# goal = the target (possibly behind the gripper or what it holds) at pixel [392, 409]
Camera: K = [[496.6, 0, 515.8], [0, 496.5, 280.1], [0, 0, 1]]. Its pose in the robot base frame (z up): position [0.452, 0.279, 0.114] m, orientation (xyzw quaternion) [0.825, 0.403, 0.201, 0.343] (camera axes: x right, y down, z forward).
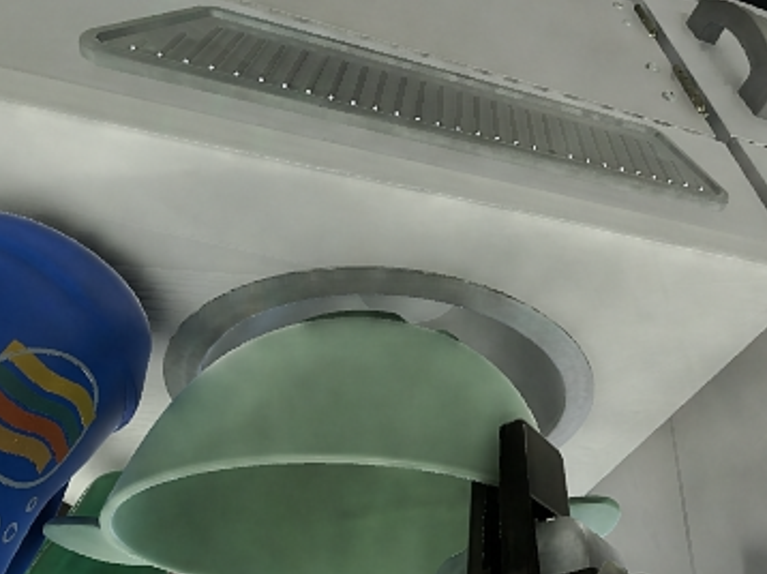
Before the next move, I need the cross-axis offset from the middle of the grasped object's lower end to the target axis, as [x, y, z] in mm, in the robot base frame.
[25.0, -19.7, 0.0]
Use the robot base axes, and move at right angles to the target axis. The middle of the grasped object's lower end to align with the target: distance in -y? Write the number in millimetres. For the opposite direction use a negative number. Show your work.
Move right ≈ 7.2 mm, along [0.78, 0.62, 0.00]
Move away from the camera ≈ 31.0 mm, along [0.62, -0.78, 0.00]
y: 7.2 × 0.62 + 31.0 × -0.78 = -19.7 mm
So: +19.7
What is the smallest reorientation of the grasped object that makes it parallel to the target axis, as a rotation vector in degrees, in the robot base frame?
[-1, 0, 0]
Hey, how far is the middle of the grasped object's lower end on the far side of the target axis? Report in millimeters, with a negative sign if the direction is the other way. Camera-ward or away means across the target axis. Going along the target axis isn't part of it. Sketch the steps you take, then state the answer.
Leading end at [378, 372], target at [392, 409]
Gap along the axis ≈ 2.6 mm
Pushed straight in, it lands at [379, 366]
Its miss has a component of 42.2 px towards the camera
Scale that way ≈ 1.36 px/mm
Offset = 42.2 / 1.36 = 31.0 mm
So: -31.0
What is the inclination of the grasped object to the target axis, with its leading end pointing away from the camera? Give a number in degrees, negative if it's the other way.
-1
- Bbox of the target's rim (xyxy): [200, 295, 564, 478]
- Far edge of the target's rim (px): [380, 478]
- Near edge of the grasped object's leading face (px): [385, 309]
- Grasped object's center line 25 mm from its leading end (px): [367, 438]
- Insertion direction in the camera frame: [-0.06, -0.73, 0.68]
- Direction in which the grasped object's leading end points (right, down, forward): [-0.05, -0.74, 0.67]
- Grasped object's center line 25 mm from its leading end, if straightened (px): [367, 438]
